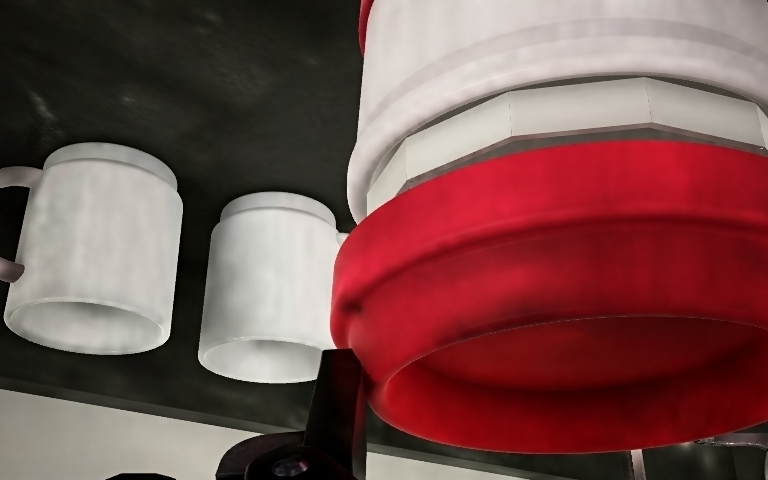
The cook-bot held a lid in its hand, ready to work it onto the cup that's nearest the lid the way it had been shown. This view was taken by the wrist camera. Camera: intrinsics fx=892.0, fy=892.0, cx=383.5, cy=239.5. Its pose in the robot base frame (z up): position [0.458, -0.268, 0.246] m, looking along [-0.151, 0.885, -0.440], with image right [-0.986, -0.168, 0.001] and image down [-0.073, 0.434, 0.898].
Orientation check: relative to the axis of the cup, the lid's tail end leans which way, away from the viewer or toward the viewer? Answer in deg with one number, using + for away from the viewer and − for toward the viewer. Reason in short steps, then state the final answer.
If it were straight, the lid would be seen about 67° from end-on
It's seen about 65° from end-on
Its tail end leans 67 - 65 = 2° toward the viewer, so its leading end points away from the viewer
Final answer: -2

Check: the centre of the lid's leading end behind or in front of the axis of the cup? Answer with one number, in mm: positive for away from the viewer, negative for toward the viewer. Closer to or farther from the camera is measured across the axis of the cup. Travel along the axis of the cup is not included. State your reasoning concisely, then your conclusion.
Leading end at (578, 277), cup at (578, 240)
Gap along the axis ≈ 9.7 mm
Pushed straight on, it lands at (573, 230)
Its miss has a component of 11.1 px toward the viewer
Scale that way ≈ 2.28 px/mm
Offset = 11.1 / 2.28 = 4.9 mm
Final answer: -4.9

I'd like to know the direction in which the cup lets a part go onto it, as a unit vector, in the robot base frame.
[0.00, 0.00, -1.00]

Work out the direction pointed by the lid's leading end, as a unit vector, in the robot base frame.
[0.00, 0.03, -1.00]

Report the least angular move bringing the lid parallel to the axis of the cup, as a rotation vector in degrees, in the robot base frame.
[-1, 0, 0]

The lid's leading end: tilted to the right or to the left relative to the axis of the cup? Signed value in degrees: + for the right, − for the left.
0

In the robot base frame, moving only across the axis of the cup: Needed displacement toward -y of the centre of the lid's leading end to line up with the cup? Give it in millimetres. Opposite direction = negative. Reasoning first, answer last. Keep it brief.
Move to the right ≈ 0.7 mm, along [-0.92, -0.39, 0.00]
Move away from the viewer ≈ 4.9 mm, along [-0.39, 0.92, 0.00]
y: 0.7 × -0.39 + 4.9 × 0.92 = 4.2 mm
Final answer: -4.2

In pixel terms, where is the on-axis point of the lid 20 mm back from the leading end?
(590, 381)

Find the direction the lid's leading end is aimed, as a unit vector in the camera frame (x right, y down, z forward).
[0.00, -0.89, 0.46]

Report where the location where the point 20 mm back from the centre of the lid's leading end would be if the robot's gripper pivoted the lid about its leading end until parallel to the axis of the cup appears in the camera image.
(589, 382)
